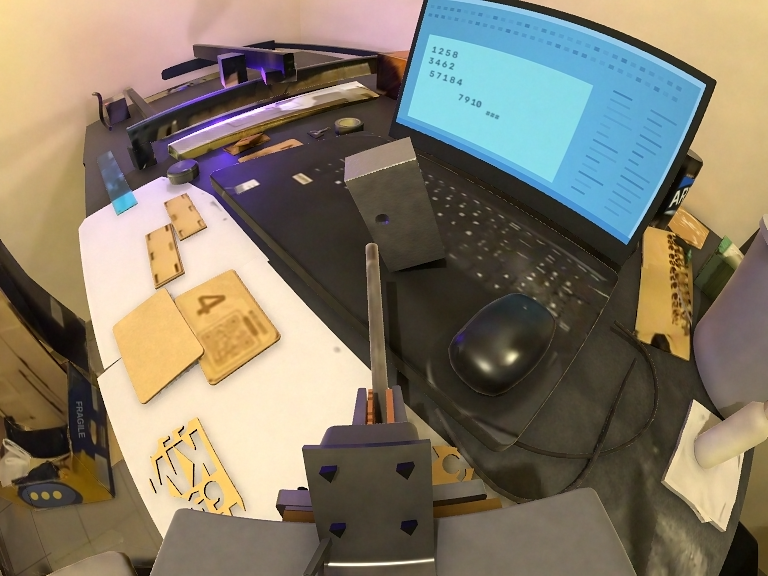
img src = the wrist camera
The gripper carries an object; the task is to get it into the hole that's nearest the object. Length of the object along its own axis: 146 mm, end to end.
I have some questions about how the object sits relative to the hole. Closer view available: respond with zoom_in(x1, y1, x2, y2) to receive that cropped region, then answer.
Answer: zoom_in(320, 180, 440, 300)
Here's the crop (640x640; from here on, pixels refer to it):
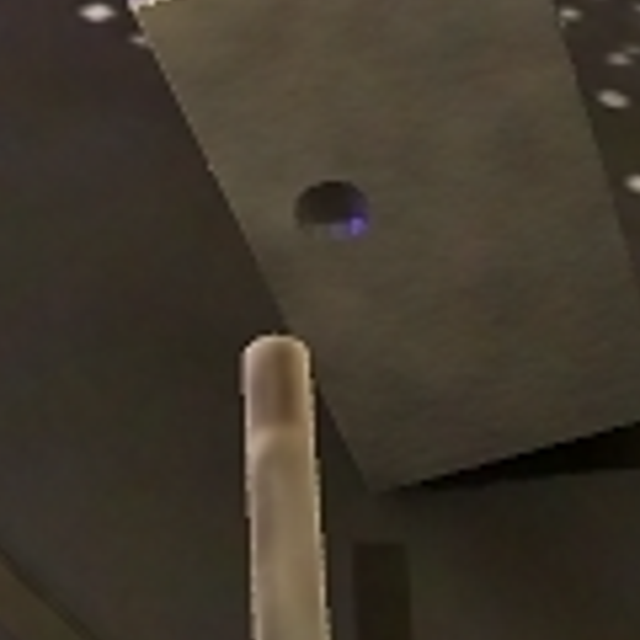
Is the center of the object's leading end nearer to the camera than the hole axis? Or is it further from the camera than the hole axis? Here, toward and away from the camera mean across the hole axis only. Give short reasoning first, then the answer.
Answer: Leading end at [275, 356], hole at [331, 211]
Gap along the axis ≈ 31.0 mm
Pushed straight in, it lands at [265, 201]
Its miss has a component of 15.5 px nearer to the camera
Scale that way ≈ 5.75 px/mm
Offset = 15.5 / 5.75 = 2.7 mm
So: nearer
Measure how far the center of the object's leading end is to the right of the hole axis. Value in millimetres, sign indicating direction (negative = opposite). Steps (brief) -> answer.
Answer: Leading end at [275, 356], hole at [331, 211]
Gap along the axis ≈ 31.0 mm
Pushed straight in, it lands at [265, 201]
Its miss has a component of 64.6 px to the left
Scale that way ≈ 7.38 px/mm
Offset = 64.6 / 7.38 = 8.8 mm
So: -8.8
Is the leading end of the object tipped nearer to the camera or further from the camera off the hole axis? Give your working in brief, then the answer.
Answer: Leading end at [275, 356]
30 mm back along its center line: [287, 557]
If it were straight, that would be at [287, 539]
The difference has a component of 19.4 px further from the camera
At about 5.85 px/mm, that's 19.4 / 5.85 = 3.3 mm
Its tail end leans asin(3.3 / 30) = 6° that way, so its leading end points nearer to the camera
So: nearer
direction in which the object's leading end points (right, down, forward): [-0.06, -0.83, 0.55]
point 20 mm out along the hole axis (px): [341, 307]
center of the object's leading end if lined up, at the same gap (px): [347, 366]
